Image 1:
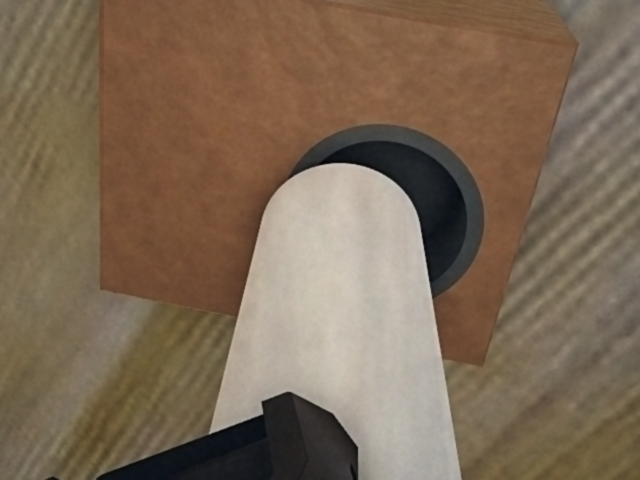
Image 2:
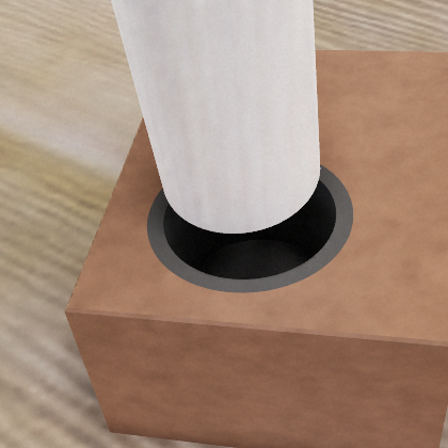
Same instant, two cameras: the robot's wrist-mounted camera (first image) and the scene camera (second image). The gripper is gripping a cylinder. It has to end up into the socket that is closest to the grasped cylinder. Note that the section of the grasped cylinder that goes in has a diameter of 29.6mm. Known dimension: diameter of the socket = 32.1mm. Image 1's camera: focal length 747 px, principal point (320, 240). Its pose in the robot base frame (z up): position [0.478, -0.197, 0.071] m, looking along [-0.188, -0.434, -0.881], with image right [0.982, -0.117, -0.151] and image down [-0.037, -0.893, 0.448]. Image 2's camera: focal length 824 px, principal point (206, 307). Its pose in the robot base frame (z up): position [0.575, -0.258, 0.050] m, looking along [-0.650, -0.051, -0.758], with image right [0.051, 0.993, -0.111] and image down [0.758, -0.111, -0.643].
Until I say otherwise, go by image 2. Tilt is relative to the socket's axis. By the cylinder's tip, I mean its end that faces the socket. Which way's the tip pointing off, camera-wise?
Away from the camera.

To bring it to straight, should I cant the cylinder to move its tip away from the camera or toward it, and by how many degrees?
Tip toward the camera, 6°

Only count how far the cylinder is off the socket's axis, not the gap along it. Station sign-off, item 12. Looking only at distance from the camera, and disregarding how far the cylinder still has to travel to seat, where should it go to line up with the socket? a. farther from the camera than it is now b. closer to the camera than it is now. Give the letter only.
b

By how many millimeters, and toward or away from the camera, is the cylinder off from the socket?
7.1 mm away from the camera.

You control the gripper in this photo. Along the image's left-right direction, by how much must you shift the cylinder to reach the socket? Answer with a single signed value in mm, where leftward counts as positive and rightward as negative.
-0.7 mm

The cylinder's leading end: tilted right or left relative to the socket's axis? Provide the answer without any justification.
Right

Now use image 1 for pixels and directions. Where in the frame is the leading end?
(340, 236)

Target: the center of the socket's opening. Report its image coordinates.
(380, 222)

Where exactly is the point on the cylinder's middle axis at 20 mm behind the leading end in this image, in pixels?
(337, 295)

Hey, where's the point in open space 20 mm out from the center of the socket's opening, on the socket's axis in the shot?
(370, 274)

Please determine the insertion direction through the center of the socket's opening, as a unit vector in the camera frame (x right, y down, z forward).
[0.15, -0.45, 0.88]

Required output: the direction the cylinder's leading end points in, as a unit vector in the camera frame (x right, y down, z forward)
[0.04, -0.47, 0.88]

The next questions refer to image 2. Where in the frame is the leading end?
(240, 172)

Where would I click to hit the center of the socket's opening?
(248, 215)

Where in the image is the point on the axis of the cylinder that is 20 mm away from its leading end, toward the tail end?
(228, 90)

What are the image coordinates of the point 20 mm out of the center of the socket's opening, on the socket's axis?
(240, 128)

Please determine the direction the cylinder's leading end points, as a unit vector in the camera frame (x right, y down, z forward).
[0.14, 0.55, 0.82]

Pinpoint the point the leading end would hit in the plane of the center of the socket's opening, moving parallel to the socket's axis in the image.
(242, 190)

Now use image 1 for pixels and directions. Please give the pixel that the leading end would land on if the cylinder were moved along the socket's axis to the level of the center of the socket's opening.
(343, 226)

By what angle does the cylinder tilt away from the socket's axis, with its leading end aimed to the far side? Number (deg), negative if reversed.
0
